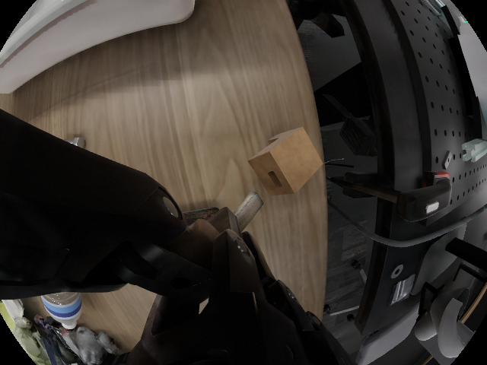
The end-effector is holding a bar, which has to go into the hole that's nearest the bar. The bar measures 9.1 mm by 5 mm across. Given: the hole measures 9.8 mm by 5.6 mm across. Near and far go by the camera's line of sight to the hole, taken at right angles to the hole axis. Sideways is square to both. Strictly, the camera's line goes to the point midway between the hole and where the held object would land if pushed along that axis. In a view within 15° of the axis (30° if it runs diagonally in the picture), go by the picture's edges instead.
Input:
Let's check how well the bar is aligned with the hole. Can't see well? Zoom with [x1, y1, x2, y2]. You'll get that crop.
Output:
[210, 140, 310, 240]
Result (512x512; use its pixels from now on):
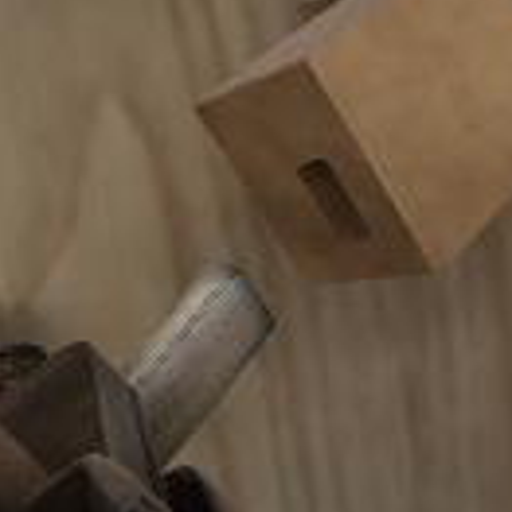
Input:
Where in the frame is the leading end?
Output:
(243, 292)
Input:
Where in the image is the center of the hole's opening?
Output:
(333, 201)
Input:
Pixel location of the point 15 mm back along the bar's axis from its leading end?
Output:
(159, 398)
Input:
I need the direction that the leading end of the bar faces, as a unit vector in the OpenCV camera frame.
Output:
[0.59, -0.67, 0.45]
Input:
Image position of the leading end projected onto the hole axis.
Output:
(269, 257)
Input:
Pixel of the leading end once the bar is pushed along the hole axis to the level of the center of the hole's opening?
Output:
(304, 239)
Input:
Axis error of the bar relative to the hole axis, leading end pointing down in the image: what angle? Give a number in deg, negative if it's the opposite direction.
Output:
-9
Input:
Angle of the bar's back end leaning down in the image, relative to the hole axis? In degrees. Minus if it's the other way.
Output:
9
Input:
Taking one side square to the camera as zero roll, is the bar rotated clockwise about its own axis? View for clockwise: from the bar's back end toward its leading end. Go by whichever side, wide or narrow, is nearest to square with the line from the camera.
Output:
yes
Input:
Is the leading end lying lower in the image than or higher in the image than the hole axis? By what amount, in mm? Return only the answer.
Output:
lower, 1.0 mm
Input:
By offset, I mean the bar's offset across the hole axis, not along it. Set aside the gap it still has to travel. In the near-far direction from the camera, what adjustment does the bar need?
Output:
Move it nearer the camera.
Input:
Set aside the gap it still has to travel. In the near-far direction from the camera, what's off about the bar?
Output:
It's too far from the camera.
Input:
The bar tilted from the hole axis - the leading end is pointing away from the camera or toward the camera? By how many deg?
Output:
0 degrees
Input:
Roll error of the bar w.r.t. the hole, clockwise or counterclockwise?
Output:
clockwise
